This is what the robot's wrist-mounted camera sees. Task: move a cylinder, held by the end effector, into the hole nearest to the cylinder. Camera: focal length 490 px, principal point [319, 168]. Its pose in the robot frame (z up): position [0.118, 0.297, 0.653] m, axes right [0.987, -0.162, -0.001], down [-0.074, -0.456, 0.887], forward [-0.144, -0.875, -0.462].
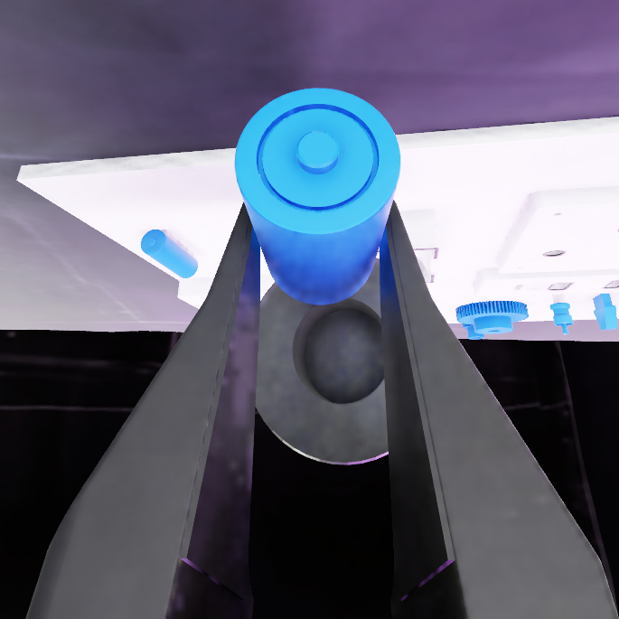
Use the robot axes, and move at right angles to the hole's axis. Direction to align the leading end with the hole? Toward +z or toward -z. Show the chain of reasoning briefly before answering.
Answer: Move to the right ≈ 1.1 mm, along [1.00, 0.00, 0.00]
Move toward the bottom of the picture ≈ 23.1 mm, along [0.00, 0.00, 1.00]
z: 1.1 × 0.0 + 23.1 × 1.0 = 23.1 mm
So: +z

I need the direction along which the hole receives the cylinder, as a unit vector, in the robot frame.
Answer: [0.00, -1.00, 0.00]

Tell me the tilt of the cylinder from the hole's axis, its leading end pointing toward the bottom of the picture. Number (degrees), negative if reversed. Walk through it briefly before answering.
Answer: Leading end at [320, 250]
50 mm back along its center line: [318, 173]
If it were straight, that would be at [282, 176]
The difference has a component of 1.4 px toward the top of the picture
At about 4.28 px/mm, that's 1.4 / 4.28 = 0.3 mm
Its tail end leans asin(0.3 / 50) = 0° that way
So: 0

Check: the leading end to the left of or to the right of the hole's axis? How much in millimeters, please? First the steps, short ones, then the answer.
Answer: Leading end at [320, 250], hole at [341, 348]
Gap along the axis ≈ 36.5 mm
Pushed straight in, it lands at [336, 281]
Its miss has a component of 3.1 px to the left
Scale that way ≈ 2.82 px/mm
Offset = 3.1 / 2.82 = 1.1 mm
So: Left, 1.1 mm

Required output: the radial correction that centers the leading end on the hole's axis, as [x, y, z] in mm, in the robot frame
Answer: [1.1, 0.0, 23.1]

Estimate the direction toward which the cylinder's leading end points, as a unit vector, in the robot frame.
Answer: [-0.15, -0.99, 0.01]

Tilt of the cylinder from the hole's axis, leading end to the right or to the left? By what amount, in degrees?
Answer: Left, 9 degrees

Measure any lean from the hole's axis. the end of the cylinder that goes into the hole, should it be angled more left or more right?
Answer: right

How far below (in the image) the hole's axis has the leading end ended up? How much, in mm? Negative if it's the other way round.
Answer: -23.1

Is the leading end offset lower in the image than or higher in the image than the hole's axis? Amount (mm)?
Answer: Higher, 23.1 mm
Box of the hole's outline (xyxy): [292, 298, 391, 403]
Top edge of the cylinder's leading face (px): [320, 199]
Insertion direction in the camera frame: [0.16, 0.46, 0.88]
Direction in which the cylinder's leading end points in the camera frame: [0.01, 0.47, 0.88]
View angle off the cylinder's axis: 18 degrees
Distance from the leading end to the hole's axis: 23.1 mm
